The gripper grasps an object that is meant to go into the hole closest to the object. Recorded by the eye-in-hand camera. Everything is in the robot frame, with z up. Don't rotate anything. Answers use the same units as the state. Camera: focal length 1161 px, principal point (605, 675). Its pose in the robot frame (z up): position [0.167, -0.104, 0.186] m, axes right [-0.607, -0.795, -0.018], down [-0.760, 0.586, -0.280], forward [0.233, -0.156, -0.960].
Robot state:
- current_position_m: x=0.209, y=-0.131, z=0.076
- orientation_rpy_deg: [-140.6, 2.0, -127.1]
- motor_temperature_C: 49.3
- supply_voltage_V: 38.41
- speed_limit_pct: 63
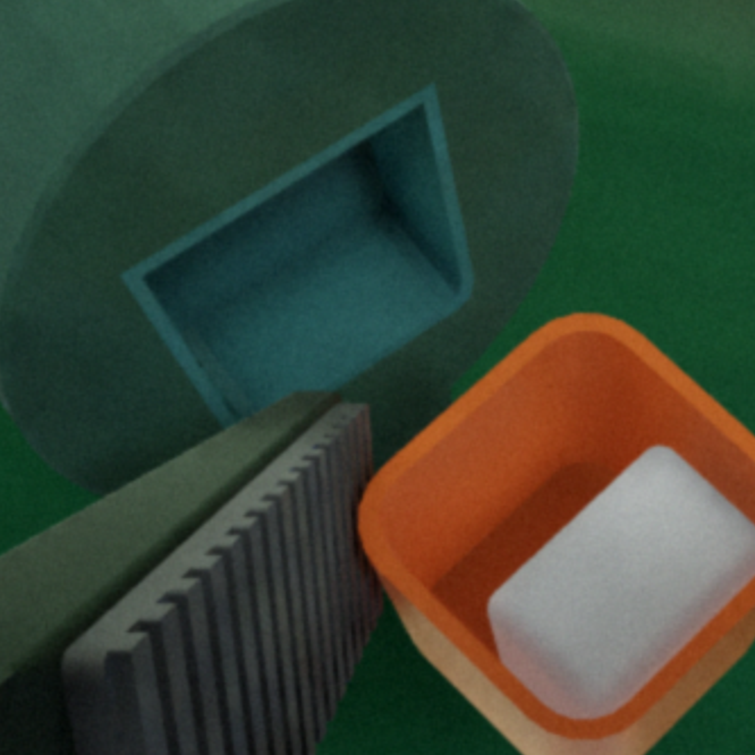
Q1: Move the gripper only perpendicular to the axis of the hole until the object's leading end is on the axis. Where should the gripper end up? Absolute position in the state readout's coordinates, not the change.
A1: x=0.209, y=-0.131, z=0.073
